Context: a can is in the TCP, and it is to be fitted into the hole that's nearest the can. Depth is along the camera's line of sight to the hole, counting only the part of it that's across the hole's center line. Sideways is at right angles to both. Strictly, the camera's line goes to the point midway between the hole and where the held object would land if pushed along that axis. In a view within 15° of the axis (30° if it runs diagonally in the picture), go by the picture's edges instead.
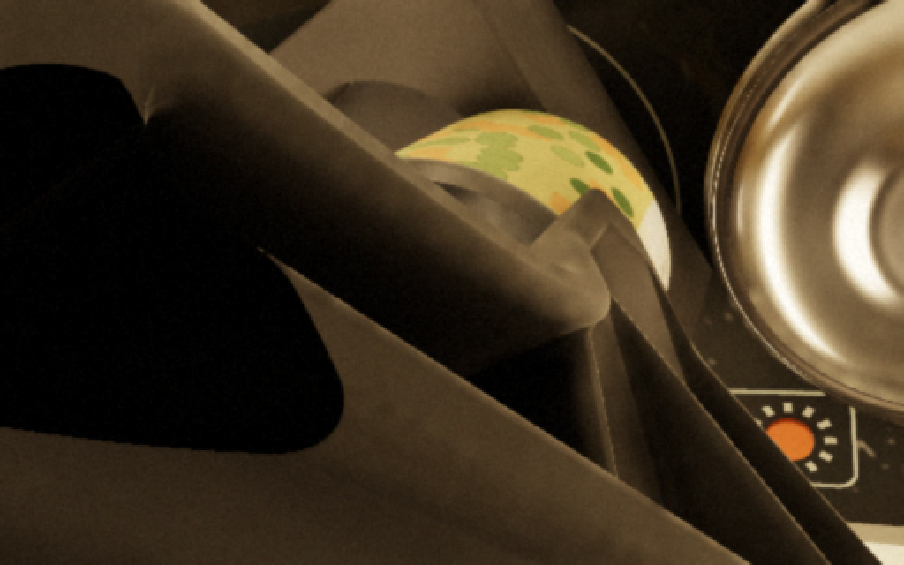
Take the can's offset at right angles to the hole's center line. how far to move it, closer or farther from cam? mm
farther, 21.1 mm

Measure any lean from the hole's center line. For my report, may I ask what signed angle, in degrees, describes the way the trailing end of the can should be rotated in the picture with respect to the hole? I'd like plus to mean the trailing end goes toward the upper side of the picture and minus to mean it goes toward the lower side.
-2°

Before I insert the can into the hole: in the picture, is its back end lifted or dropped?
Lifted

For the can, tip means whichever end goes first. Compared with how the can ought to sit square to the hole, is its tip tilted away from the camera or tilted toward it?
Away from the camera

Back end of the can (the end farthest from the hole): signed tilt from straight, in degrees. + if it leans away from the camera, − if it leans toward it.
-5°

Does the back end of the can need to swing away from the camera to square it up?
Yes

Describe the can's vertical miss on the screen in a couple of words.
Too far down
